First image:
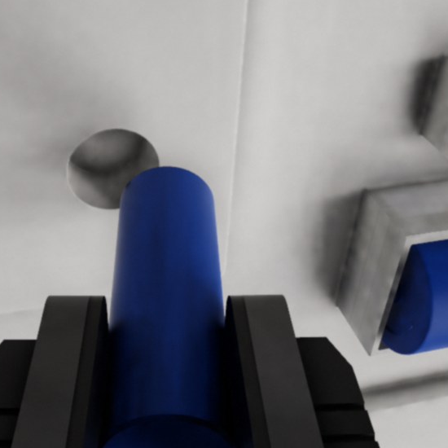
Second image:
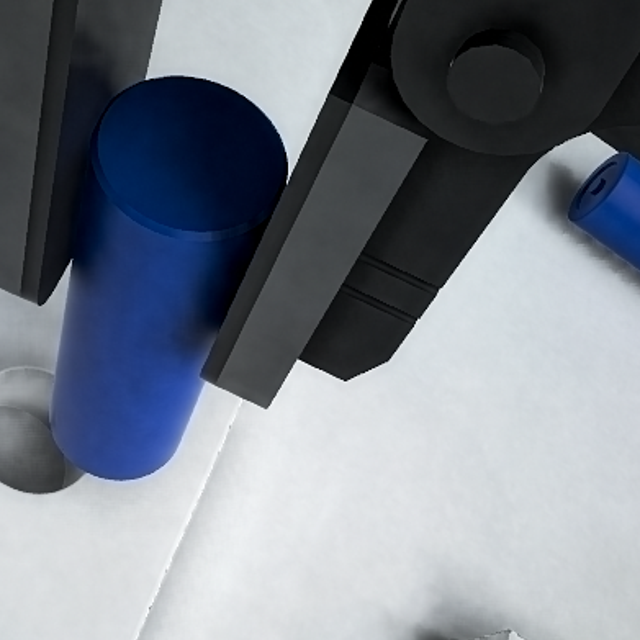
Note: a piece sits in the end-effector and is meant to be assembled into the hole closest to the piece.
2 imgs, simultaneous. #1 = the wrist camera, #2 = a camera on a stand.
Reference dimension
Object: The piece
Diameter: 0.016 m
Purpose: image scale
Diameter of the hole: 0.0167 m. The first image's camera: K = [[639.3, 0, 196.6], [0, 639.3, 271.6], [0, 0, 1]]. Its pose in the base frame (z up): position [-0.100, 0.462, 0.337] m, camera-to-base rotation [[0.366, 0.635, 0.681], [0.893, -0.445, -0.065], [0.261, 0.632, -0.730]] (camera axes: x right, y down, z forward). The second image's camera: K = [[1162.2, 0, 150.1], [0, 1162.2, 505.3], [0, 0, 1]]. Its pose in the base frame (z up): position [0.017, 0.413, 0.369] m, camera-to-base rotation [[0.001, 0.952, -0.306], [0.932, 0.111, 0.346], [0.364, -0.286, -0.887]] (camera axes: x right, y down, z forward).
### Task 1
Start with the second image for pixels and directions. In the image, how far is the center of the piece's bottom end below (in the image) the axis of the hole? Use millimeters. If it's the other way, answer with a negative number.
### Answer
2.6
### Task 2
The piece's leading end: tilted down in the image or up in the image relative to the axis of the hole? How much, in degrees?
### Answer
4° down
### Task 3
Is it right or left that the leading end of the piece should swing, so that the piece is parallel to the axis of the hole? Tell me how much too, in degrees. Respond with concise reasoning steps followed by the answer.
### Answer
Leading end at (116, 419)
30 mm back along its center line: (155, 281)
If it were straight, that would be at (222, 308)
The difference has a component of 65.4 px left
At about 9.87 px/mm, that's 65.4 / 9.87 = 6.6 mm
Its back end leans asin(6.6 / 30) = 13° that way, so its leading end points right
Answer: 13° left
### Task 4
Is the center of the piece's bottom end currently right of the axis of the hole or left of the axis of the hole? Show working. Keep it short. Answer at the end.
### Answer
Leading end at (116, 419), hole at (33, 429)
Gap along the axis ≈ 13.0 mm
Pushed straight in, it lands at (82, 455)
Its miss has a component of 49.6 px right
Scale that way ≈ 7.59 px/mm
Offset = 49.6 / 7.59 = 6.5 mm
Answer: Right
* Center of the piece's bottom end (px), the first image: (167, 204)
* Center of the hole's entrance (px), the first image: (113, 171)
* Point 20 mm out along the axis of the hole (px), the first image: (134, 235)
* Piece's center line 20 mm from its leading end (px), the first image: (167, 284)
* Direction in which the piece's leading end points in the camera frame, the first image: [-0.03, -0.67, 0.74]
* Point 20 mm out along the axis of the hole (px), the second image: (82, 367)
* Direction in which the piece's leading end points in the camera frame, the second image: [-0.15, 0.37, 0.92]
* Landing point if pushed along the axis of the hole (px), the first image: (151, 165)
